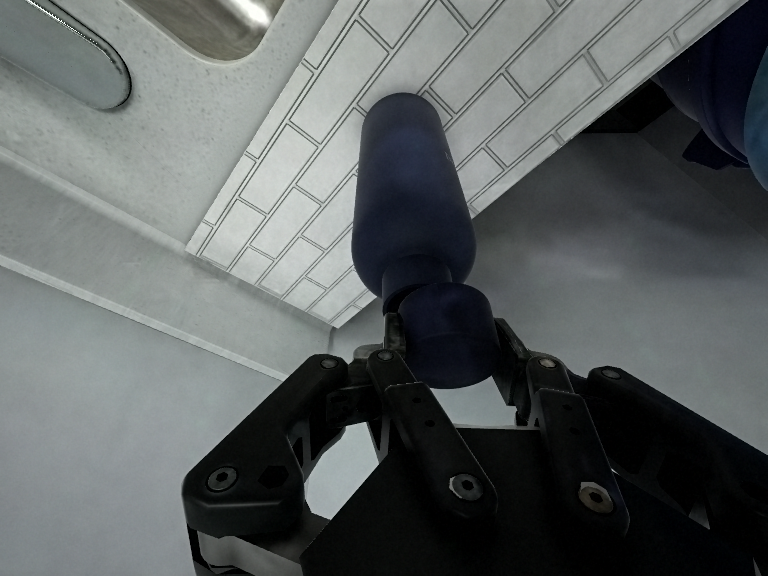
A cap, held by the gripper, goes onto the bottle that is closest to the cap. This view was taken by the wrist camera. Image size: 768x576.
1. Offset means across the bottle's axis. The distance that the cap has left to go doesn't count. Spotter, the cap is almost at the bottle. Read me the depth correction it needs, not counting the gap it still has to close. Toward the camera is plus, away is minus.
-6 mm
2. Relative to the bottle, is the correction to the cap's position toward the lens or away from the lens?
Away from the lens
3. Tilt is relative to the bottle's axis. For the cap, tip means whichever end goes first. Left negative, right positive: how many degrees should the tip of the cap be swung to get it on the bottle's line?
-2°
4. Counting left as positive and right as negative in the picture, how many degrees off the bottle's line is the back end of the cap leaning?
2°
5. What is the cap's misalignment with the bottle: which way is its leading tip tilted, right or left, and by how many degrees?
Right, 2 degrees
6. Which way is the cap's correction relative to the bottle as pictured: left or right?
Left
